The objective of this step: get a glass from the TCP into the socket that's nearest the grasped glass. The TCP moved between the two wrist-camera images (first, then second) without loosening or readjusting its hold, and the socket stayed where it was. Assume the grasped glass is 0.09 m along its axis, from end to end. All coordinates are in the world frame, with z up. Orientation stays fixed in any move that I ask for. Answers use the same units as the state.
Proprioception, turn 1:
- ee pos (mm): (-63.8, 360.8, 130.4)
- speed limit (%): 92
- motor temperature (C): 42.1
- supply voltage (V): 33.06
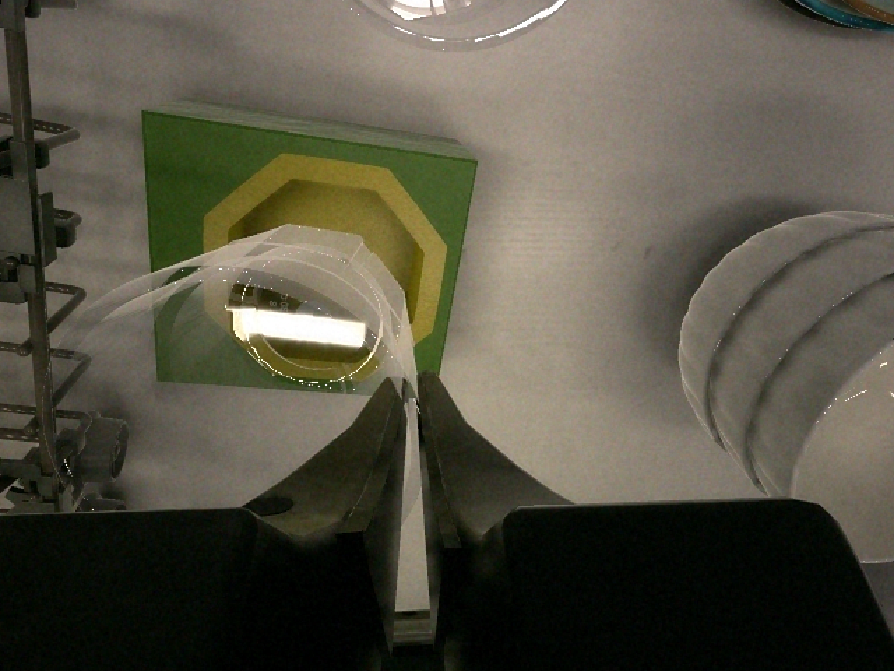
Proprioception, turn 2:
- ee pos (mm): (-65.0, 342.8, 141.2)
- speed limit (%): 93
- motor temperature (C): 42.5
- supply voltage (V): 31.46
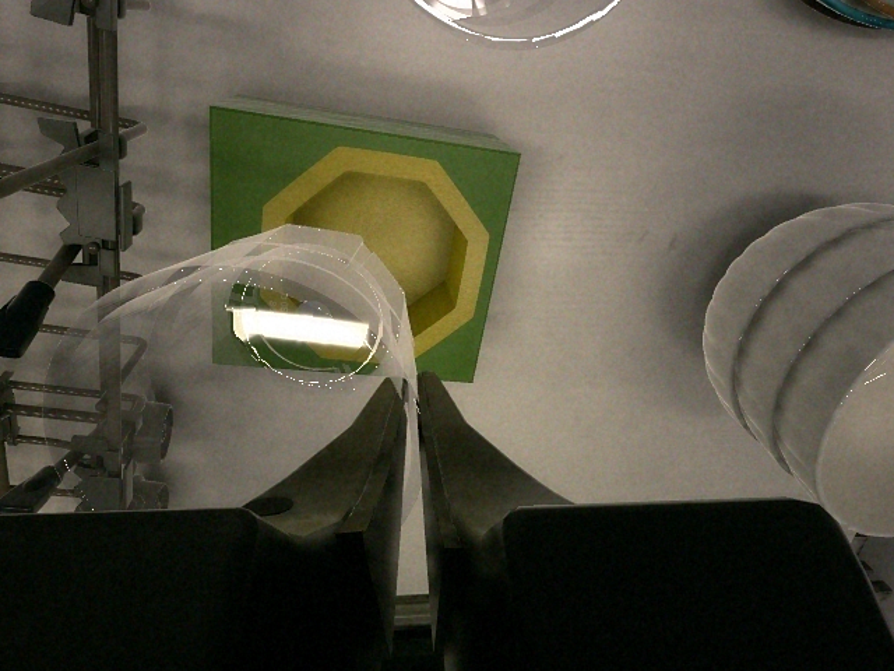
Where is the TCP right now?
(-65.0, 342.8, 141.2)
